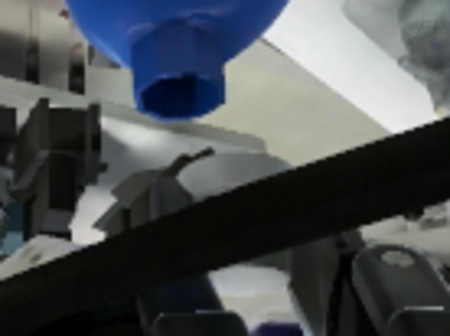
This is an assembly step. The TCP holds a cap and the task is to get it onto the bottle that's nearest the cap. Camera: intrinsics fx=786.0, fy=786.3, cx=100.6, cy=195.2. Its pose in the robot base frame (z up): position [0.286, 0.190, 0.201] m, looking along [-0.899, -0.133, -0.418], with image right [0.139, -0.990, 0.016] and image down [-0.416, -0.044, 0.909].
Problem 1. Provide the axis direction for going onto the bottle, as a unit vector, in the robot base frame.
[0.00, 0.00, -1.00]
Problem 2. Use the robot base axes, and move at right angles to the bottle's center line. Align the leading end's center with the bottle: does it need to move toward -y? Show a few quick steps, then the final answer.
Move to the right ≈ -10.2 mm, along [0.30, -0.95, 0.00]
Move further from the camera ≈ -13.0 mm, along [-0.95, -0.30, 0.00]
y: -10.2 × -0.95 + -13.0 × -0.3 = 13.6 mm
Answer: no
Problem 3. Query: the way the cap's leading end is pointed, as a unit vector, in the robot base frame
[0.01, -0.01, -1.00]
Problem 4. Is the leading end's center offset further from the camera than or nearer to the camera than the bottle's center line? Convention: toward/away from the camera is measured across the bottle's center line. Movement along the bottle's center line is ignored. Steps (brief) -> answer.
Leading end at (236, 177), bottle at (179, 97)
Gap along the axis ≈ 12.9 mm
Pushed straight on, it lands at (230, 124)
Its miss has a component of 31.0 px further from the camera
Scale that way ≈ 2.39 px/mm
Offset = 31.0 / 2.39 = 13.0 mm
Answer: further
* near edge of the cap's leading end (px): (235, 149)
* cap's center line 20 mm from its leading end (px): (243, 266)
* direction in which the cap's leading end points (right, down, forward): [0.00, -0.91, 0.41]
